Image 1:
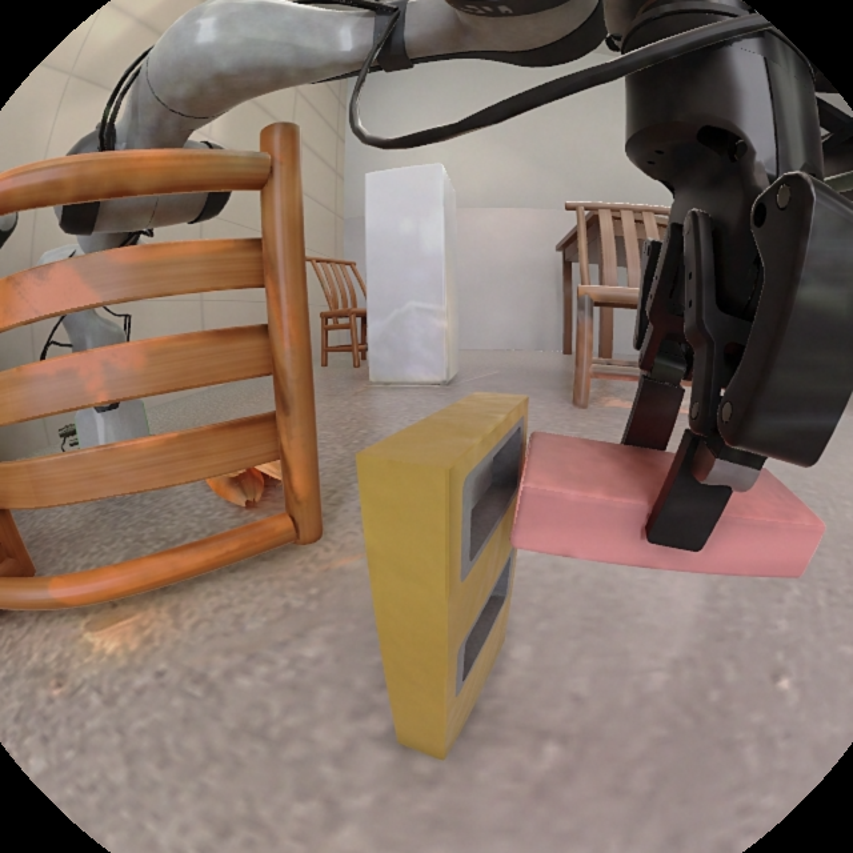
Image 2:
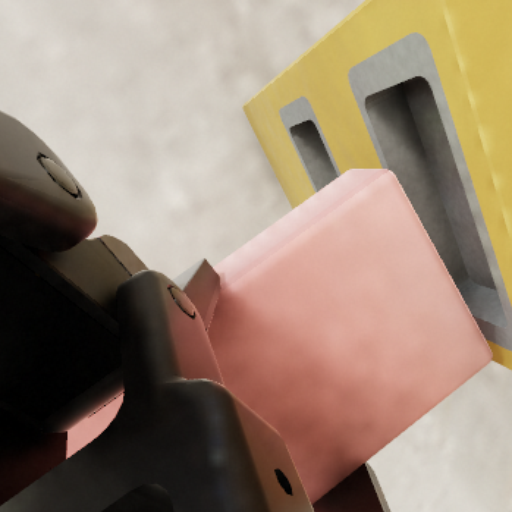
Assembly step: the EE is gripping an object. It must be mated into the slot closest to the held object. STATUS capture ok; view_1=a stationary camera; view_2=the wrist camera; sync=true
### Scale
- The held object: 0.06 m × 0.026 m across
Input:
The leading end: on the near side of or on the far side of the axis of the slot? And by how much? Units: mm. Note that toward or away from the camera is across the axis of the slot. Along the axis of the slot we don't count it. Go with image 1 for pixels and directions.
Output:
Far side, 11.2 mm

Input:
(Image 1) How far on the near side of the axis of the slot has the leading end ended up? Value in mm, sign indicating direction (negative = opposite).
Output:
-11.2

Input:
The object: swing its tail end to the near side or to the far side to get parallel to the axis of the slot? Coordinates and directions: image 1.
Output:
Near side

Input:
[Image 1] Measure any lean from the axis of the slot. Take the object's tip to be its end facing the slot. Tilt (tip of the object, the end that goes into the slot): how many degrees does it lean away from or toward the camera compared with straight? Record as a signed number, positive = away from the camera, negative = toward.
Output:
-9°

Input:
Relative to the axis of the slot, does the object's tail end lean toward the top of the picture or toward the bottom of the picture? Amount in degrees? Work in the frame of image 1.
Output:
Down, 1 deg

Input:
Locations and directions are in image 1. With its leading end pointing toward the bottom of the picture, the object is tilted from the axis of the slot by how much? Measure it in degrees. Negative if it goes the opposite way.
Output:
-1
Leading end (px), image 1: [521, 480]
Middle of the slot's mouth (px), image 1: [500, 484]
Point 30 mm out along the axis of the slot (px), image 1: [579, 496]
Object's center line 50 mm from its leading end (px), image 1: [640, 499]
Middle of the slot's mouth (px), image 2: [435, 213]
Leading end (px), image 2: [426, 262]
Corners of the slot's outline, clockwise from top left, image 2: [361, 98], [426, 72], [510, 331], [440, 302]
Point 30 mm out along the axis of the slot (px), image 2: [337, 272]
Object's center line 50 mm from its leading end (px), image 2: [274, 377]
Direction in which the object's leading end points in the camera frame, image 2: [0.80, -0.60, 0.10]
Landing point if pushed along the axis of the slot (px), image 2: [444, 251]
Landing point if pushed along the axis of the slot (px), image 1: [507, 478]

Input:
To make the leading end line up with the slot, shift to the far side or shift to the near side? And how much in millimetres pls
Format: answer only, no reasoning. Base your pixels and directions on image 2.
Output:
Near side, 6.5 mm
